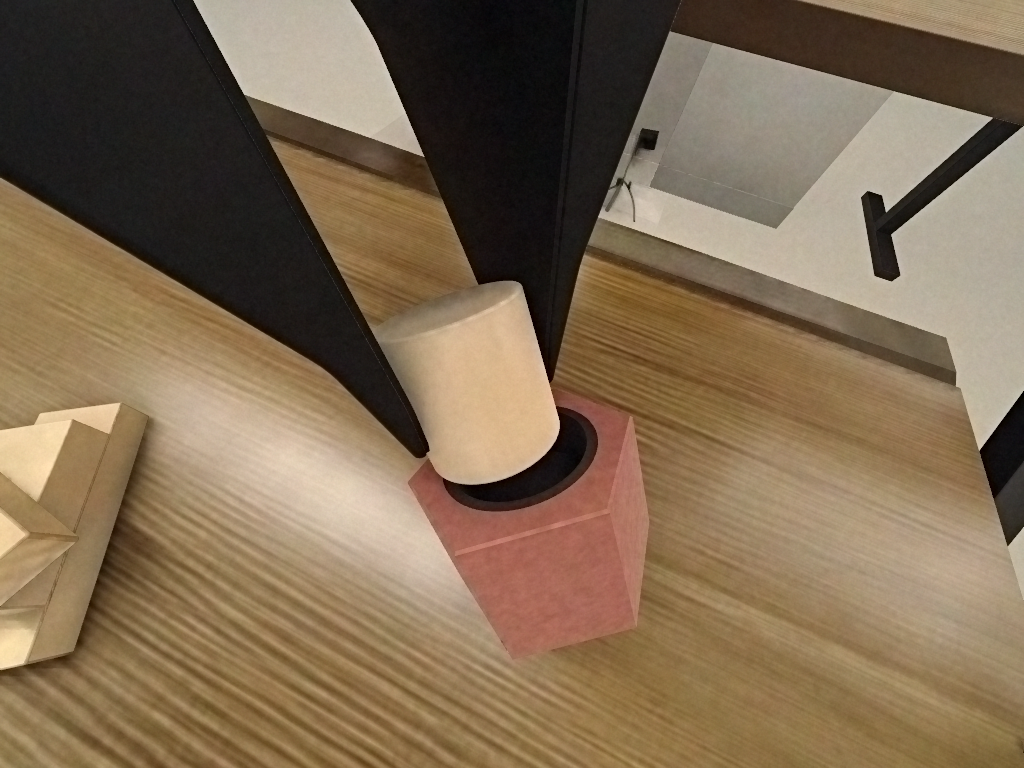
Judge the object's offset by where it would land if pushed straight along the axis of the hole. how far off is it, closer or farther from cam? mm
closer, 3.0 mm

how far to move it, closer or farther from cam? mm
farther, 3.0 mm

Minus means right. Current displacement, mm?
3.9 mm
